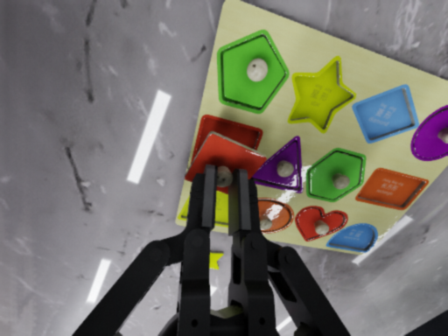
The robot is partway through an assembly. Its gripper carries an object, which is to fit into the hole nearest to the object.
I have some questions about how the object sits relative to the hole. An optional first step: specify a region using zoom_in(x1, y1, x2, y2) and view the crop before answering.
zoom_in(160, 110, 290, 240)
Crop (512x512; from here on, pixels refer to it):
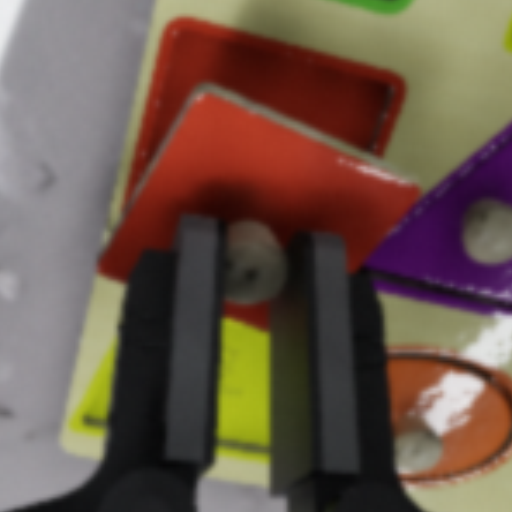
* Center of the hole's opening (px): (258, 160)
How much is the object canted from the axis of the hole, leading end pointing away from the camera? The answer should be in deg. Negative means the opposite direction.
-13
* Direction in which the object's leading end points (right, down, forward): [-0.06, -0.65, 0.76]
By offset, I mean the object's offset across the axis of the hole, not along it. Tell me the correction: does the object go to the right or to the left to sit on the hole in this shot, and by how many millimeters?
To the right, 2.4 millimeters
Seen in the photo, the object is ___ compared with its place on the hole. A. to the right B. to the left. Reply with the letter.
B
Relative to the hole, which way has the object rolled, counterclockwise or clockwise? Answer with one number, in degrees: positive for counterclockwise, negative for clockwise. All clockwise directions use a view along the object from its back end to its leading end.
-13
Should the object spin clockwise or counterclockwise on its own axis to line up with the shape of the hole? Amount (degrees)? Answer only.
Counterclockwise, 13°
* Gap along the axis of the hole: 26.4 mm
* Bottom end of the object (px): (253, 220)
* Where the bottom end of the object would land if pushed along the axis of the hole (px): (245, 160)
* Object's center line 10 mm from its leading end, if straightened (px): (256, 249)
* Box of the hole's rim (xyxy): [127, 24, 399, 274]
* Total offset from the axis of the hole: 2.4 mm
